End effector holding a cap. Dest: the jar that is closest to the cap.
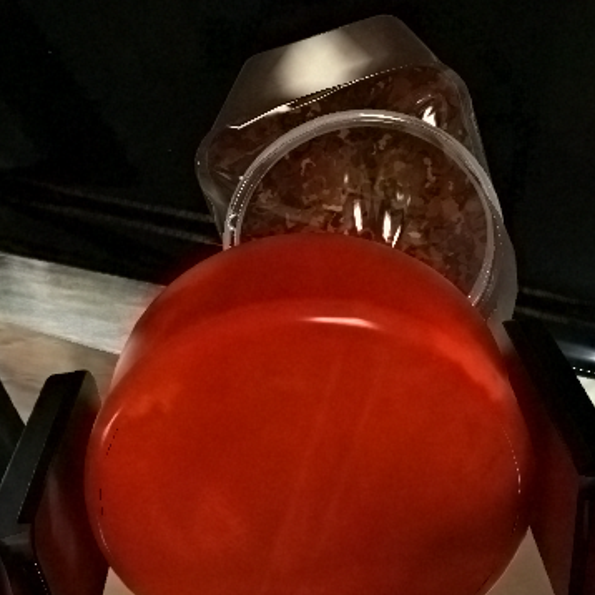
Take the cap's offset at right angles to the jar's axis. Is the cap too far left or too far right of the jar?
left
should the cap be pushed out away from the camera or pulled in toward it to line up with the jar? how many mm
pulled in toward the camera, 5.1 mm
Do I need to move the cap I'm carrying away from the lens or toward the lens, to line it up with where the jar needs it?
I need to move it toward the lens.
